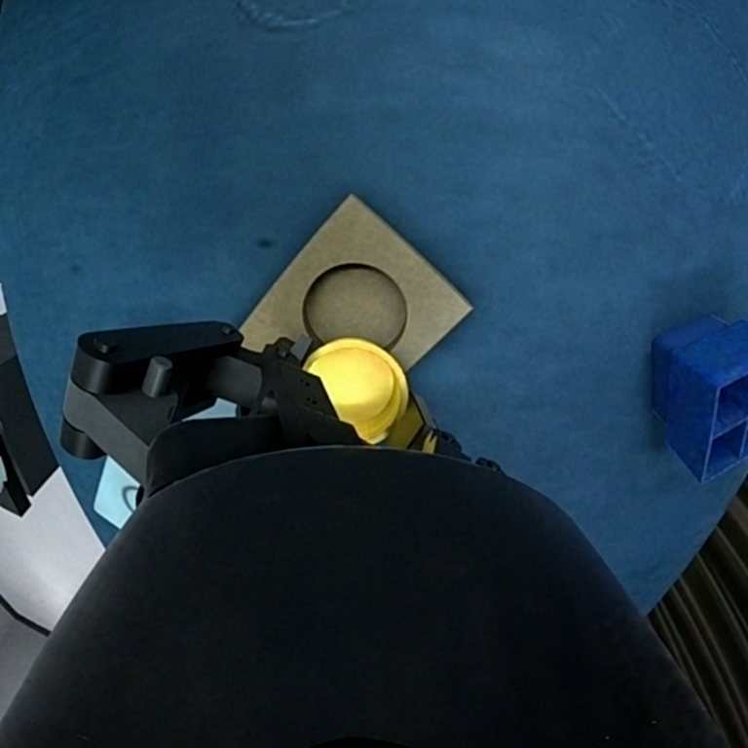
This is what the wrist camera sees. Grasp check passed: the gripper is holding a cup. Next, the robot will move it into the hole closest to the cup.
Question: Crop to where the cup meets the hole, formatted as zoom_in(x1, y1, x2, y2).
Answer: zoom_in(240, 180, 570, 510)
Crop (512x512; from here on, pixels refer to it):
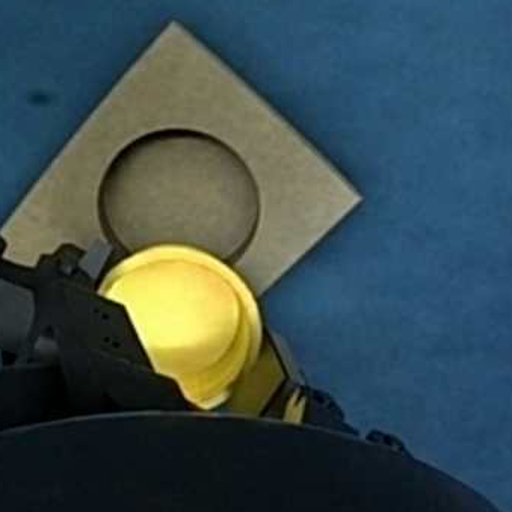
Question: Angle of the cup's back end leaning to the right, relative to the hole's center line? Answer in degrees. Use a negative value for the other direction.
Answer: 2
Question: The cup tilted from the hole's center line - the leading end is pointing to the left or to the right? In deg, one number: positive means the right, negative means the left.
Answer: -2
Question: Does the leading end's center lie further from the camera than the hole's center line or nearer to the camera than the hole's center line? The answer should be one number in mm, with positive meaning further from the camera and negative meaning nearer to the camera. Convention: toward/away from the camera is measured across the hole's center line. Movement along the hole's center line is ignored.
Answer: 29
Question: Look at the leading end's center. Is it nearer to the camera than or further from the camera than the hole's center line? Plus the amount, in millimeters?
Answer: Further, 29 mm
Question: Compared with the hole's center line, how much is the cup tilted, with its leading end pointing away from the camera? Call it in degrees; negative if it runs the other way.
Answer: 9
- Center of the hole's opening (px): (177, 209)
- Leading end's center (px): (172, 314)
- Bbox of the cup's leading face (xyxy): [101, 244, 243, 378]
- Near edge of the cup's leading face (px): (187, 245)
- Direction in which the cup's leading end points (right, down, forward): [-0.04, -0.30, 0.95]
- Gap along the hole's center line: 8 mm
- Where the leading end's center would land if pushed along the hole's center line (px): (174, 302)
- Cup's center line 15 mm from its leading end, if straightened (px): (167, 339)
